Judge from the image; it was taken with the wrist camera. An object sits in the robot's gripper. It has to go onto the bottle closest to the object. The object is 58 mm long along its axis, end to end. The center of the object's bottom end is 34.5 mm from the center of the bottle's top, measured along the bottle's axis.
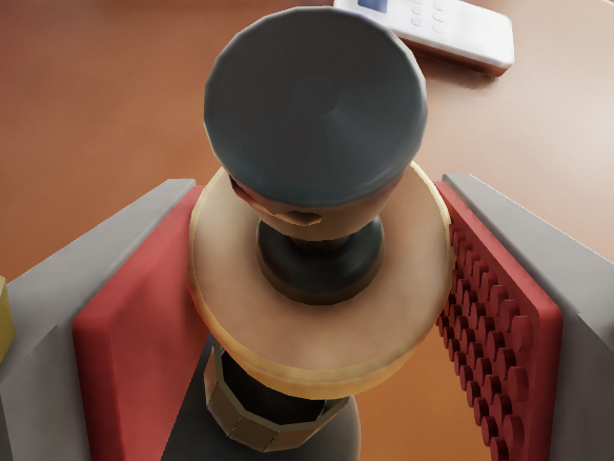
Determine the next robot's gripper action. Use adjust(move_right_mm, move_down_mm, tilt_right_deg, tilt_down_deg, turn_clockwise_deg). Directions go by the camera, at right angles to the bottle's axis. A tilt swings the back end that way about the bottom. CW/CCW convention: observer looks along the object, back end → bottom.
adjust(1.8, -0.2, 15, -11, 0)
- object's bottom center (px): (321, 287)
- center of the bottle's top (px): (287, 357)
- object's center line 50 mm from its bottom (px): (316, 142)
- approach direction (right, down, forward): [-0.27, 0.48, 0.83]
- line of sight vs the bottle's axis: 24°
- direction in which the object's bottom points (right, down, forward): [0.00, 0.32, 0.95]
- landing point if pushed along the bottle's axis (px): (278, 358)
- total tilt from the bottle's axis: 19°
